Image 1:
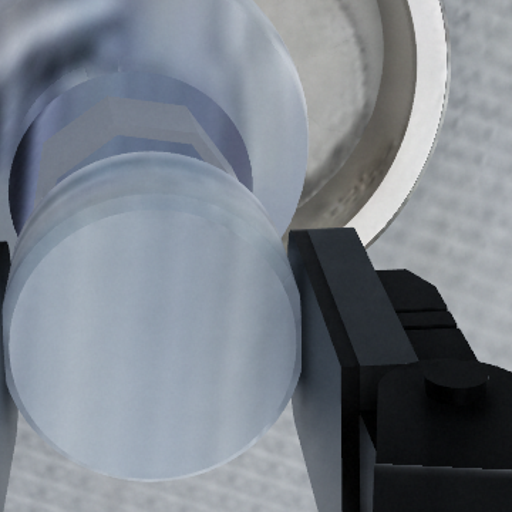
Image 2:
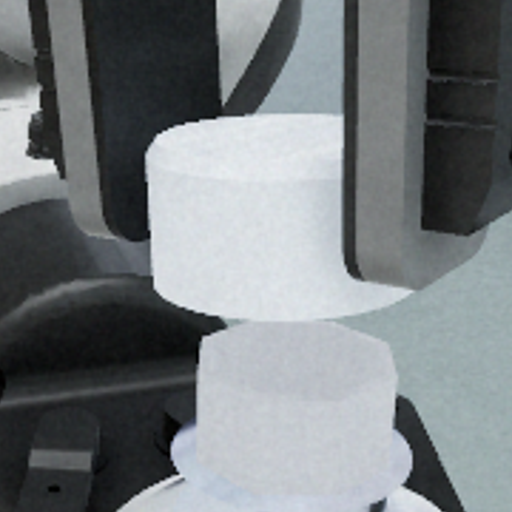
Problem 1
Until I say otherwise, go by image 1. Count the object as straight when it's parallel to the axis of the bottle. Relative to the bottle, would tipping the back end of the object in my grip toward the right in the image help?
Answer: Yes
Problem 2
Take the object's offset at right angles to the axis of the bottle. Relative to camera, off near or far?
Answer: Far
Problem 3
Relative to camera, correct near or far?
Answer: Near
